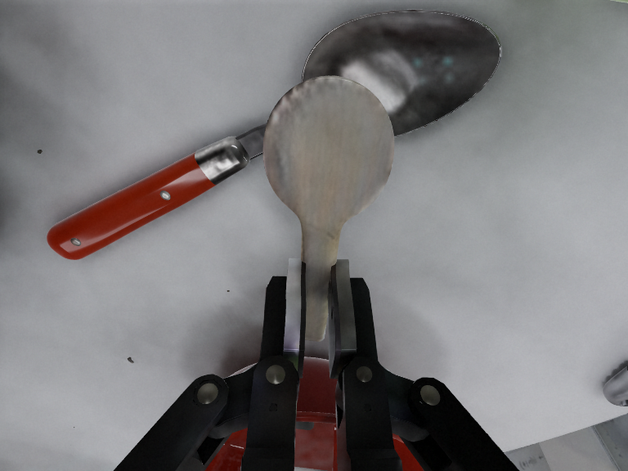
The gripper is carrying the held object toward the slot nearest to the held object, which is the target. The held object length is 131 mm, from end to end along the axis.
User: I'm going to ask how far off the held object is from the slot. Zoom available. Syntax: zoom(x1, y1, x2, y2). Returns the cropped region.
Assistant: zoom(170, 211, 430, 471)
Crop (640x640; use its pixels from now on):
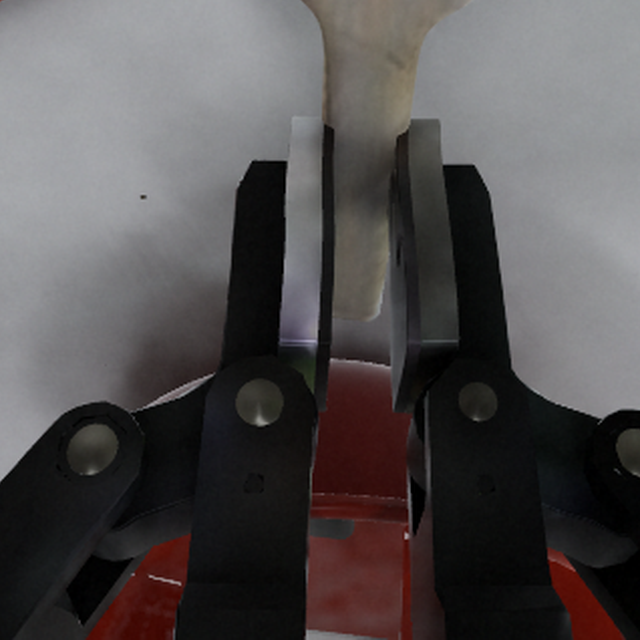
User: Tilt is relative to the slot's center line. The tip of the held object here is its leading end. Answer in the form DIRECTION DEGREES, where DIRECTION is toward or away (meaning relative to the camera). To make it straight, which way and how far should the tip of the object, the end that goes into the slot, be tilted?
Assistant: toward 12.6
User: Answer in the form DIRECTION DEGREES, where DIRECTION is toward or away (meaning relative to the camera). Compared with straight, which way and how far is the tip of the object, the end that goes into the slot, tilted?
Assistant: away 12.6
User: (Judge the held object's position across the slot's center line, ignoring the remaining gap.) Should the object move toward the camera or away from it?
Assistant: toward
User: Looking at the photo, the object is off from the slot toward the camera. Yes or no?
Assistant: No
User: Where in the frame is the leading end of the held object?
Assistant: (345, 308)
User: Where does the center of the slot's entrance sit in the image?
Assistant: (323, 522)
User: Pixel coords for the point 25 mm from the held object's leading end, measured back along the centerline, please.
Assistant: (351, 247)
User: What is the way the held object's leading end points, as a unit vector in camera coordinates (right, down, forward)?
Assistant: [-0.05, 0.64, 0.77]
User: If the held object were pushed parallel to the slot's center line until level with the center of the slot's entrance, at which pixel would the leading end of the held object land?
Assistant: (328, 484)
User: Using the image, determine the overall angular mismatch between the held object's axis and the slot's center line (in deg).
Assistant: 12.6
